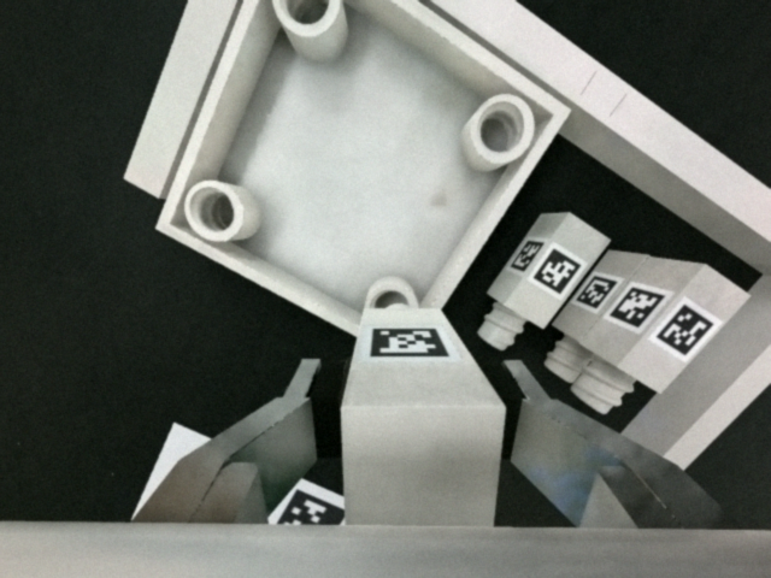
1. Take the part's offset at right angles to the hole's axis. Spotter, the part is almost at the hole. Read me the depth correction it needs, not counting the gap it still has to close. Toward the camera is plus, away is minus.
-1.8 mm

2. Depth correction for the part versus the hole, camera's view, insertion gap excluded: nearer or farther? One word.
farther

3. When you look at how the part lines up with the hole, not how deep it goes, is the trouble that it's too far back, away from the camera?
No

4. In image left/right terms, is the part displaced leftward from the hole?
No

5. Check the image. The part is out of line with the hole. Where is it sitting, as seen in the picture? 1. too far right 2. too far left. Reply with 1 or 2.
1
